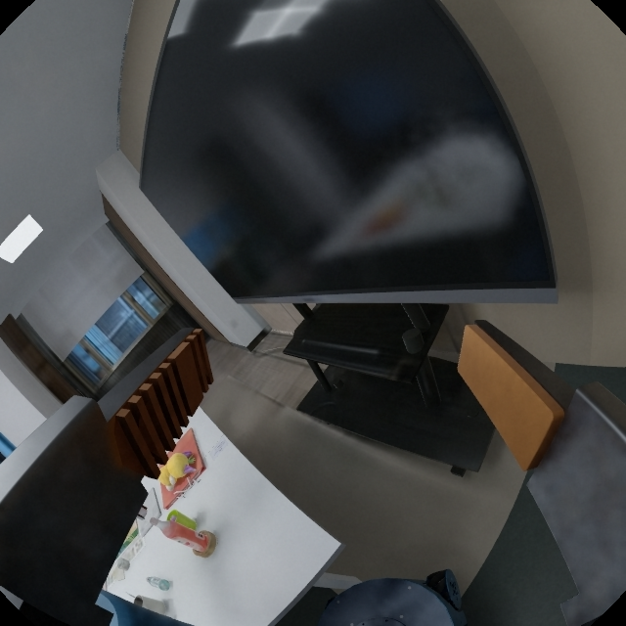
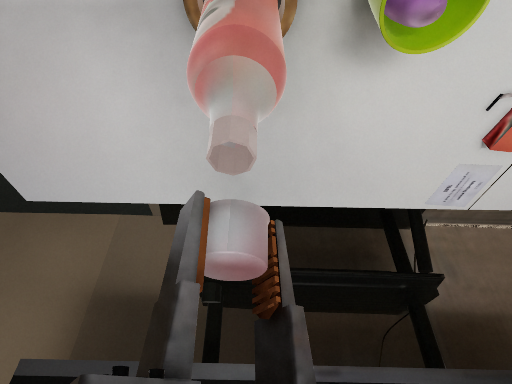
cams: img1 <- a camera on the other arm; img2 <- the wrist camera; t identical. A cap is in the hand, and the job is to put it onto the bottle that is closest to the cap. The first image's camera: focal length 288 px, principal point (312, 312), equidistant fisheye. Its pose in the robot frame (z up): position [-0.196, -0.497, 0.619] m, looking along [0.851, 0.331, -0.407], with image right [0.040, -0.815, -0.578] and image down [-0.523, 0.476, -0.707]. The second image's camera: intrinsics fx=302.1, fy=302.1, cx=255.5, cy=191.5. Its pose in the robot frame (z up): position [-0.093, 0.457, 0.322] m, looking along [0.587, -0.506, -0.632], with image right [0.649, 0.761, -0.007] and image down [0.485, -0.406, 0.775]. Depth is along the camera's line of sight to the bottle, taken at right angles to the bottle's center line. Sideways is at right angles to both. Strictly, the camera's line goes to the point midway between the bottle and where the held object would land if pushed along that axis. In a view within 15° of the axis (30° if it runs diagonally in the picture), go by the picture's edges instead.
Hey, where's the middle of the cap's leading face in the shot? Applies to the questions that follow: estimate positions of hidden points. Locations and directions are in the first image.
(144, 513)
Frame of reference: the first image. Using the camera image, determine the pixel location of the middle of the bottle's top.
(151, 520)
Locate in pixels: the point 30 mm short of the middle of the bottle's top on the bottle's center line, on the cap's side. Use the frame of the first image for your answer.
(143, 515)
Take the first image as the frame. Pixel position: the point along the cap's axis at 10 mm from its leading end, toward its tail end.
(141, 512)
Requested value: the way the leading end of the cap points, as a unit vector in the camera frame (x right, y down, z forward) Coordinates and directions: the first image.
[0.54, 0.75, 0.39]
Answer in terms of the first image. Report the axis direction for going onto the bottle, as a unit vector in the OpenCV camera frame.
[0.58, 0.71, 0.41]
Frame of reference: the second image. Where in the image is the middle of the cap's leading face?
(233, 219)
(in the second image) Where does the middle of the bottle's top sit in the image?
(231, 158)
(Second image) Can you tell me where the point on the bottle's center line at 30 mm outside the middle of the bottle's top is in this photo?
(227, 209)
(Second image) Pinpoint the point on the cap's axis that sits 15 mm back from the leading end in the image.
(231, 251)
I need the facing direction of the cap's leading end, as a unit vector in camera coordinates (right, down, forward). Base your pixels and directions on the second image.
[0.02, -0.81, 0.58]
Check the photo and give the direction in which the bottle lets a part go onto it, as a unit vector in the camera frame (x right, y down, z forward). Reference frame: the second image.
[0.01, -0.77, 0.63]
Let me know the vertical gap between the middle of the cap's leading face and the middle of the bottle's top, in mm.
30.4
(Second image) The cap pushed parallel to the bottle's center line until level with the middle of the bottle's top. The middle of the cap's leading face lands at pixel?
(236, 168)
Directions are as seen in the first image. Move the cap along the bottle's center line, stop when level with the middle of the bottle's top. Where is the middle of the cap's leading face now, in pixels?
(152, 518)
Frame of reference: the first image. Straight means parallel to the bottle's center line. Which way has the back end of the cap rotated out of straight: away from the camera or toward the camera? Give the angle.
Toward the camera, 2.3°
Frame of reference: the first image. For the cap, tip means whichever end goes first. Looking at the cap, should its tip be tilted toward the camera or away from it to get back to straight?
toward
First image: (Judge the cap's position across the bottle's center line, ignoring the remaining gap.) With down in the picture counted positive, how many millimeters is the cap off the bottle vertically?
-7.4 mm
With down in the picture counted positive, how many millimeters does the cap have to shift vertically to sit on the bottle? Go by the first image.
7.4 mm
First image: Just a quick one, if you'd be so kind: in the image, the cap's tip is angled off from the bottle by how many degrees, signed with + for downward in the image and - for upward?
+2.8°
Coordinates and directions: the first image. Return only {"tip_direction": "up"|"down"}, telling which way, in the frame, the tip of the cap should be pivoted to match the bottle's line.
{"tip_direction": "up"}
